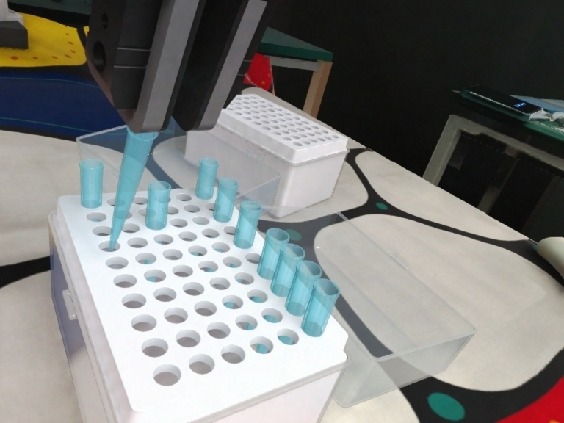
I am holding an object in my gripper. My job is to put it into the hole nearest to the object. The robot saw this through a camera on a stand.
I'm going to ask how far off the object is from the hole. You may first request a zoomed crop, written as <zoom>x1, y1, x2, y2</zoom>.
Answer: <zoom>30, 160, 160, 290</zoom>
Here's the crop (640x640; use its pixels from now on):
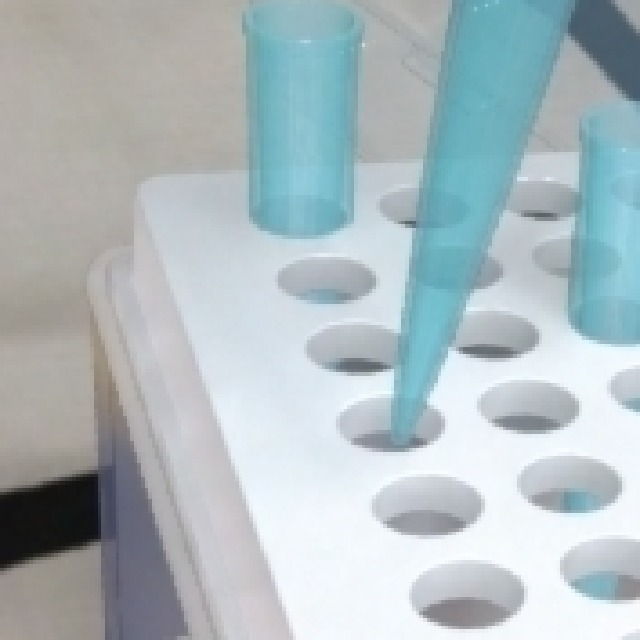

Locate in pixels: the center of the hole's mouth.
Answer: [427, 502]

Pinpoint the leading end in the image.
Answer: [400, 436]

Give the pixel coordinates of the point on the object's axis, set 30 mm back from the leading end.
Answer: [478, 136]

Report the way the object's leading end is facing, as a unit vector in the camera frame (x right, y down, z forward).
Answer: [-0.41, 0.69, 0.60]

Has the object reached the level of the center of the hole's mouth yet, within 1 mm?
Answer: no

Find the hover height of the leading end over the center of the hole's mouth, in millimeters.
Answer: 6.8 mm

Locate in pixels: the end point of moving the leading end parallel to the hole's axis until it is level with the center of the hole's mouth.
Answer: [395, 511]

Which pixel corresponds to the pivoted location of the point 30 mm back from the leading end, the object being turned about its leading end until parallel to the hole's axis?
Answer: [425, 63]

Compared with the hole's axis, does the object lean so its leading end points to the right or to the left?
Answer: left

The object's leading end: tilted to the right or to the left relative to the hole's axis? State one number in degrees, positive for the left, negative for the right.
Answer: 6.6

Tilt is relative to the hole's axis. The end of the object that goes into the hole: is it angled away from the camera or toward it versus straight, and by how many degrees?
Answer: Away from the camera, 14.1°

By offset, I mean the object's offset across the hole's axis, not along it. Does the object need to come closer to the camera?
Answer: No.

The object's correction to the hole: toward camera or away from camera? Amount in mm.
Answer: Away from camera, 1.1 mm.
